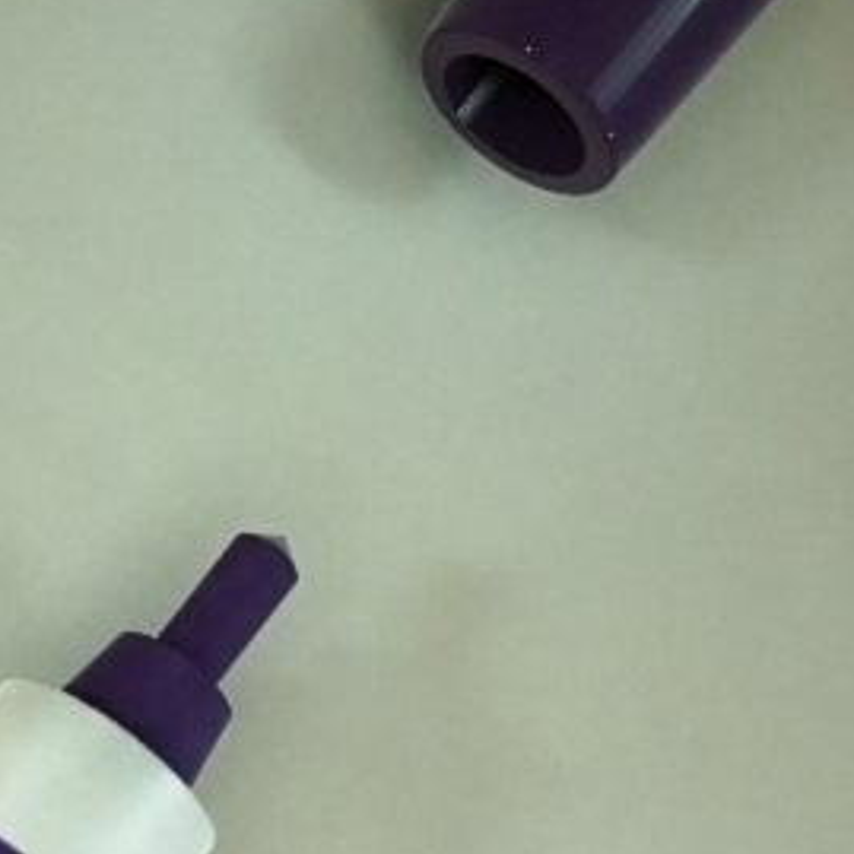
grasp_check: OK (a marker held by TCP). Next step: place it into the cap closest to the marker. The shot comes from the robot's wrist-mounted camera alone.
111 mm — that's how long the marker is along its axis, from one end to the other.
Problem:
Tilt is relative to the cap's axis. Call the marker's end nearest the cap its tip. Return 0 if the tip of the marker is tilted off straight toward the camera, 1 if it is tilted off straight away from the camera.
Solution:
1
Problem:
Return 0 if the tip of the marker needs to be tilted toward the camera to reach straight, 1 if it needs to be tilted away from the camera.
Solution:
0
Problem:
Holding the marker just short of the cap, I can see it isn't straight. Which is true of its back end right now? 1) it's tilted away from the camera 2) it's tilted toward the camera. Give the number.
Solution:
2
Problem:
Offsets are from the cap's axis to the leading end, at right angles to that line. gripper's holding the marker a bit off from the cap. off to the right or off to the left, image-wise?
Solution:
to the right
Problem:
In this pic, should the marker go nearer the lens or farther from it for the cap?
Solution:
Farther
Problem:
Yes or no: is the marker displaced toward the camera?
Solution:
Yes
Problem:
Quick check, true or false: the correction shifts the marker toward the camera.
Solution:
False
